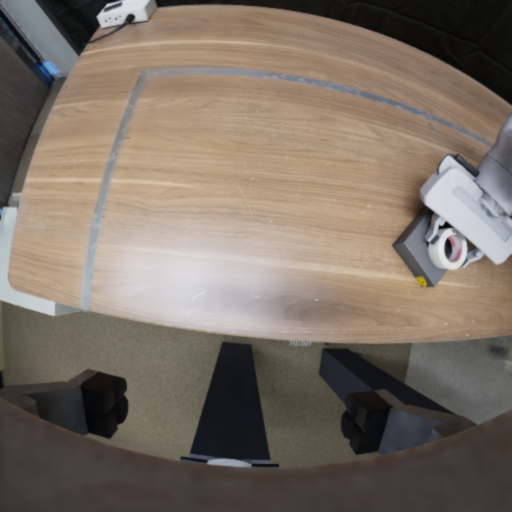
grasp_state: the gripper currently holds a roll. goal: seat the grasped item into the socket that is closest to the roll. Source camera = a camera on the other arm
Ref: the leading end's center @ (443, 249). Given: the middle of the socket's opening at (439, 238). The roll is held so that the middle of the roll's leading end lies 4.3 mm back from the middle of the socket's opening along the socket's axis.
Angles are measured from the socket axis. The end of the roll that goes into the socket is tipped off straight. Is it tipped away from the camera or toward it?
away

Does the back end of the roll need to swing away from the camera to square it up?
Yes

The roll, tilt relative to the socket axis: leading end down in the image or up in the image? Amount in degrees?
Up, 5°

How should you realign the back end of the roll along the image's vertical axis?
Tilt it up

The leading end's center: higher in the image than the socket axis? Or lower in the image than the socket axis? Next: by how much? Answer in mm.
Lower, 19.3 mm

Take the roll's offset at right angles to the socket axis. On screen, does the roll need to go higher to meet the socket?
Yes
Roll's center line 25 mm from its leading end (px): (452, 248)
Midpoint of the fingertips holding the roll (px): (444, 253)
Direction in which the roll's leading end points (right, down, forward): [0.02, -0.02, 1.00]
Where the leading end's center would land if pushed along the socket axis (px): (441, 249)
